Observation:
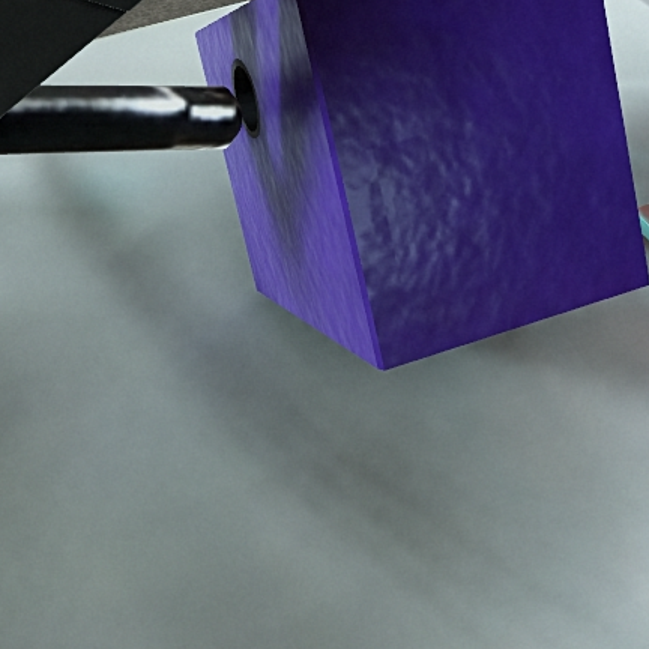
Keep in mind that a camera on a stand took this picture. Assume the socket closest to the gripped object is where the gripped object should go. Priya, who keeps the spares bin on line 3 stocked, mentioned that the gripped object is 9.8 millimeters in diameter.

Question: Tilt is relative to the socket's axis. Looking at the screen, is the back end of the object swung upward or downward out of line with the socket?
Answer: upward
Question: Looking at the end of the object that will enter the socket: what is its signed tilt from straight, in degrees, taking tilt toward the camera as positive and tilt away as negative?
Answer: -12°
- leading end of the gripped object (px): (233, 117)
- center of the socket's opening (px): (245, 99)
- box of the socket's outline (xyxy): [233, 65, 257, 131]
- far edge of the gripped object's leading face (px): (221, 119)
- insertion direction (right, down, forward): [0.95, -0.27, 0.16]
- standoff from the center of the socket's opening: 3.0 mm
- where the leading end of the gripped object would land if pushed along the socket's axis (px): (251, 113)
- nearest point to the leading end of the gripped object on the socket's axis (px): (228, 103)
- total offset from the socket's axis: 2.8 mm
